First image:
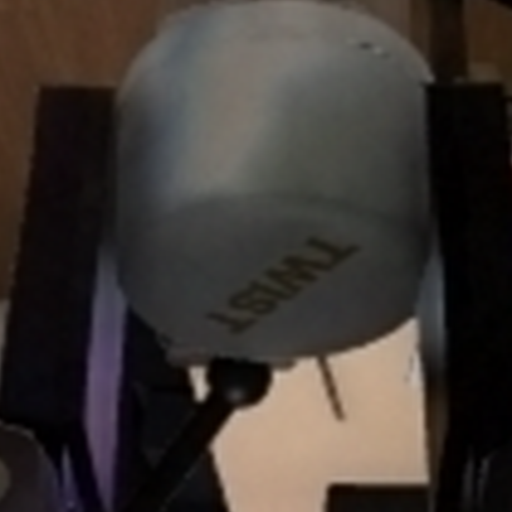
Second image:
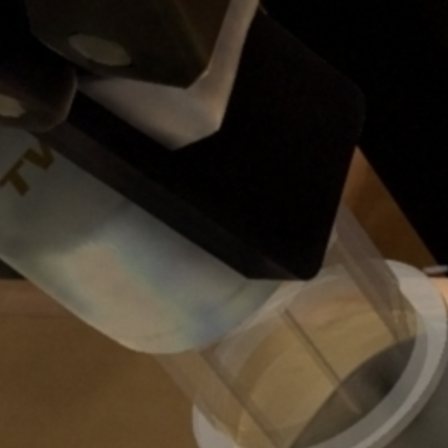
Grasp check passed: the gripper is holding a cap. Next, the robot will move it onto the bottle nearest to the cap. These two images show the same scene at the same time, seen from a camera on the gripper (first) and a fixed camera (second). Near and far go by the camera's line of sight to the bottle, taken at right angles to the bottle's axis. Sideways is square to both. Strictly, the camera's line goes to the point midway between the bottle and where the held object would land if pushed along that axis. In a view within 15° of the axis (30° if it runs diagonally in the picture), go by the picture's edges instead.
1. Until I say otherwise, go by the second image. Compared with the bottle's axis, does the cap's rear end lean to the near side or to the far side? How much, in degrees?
8° to the near side
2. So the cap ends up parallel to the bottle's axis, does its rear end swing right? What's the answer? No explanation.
Yes
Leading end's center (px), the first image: (277, 108)
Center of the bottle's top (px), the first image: (280, 53)
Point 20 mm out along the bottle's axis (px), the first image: (273, 235)
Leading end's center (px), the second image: (202, 217)
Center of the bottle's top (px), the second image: (231, 254)
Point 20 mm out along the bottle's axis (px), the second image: (136, 129)
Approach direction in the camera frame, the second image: [0.47, 0.64, 0.61]
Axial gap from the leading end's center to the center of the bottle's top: 6.3 mm
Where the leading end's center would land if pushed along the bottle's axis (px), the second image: (230, 255)
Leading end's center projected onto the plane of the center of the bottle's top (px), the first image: (279, 53)
